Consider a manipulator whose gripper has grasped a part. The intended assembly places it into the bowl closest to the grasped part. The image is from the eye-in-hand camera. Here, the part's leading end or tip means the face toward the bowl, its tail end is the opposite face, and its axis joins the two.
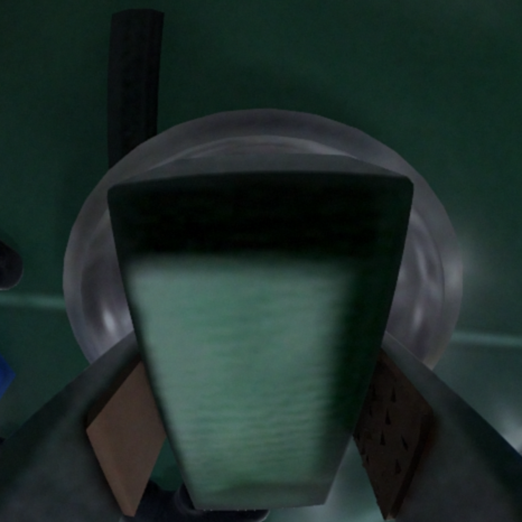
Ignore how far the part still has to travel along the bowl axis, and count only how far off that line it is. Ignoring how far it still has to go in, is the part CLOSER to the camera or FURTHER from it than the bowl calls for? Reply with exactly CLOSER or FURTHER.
CLOSER
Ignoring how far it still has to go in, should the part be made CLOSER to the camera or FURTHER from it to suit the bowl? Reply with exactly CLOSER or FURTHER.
FURTHER
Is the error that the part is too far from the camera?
No
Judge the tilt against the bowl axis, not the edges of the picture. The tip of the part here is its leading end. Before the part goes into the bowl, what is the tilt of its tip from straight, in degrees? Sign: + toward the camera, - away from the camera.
-3.7°
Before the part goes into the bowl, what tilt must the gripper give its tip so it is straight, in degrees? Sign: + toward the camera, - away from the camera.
+3.7°
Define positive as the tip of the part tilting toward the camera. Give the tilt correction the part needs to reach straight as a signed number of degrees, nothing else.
3.7
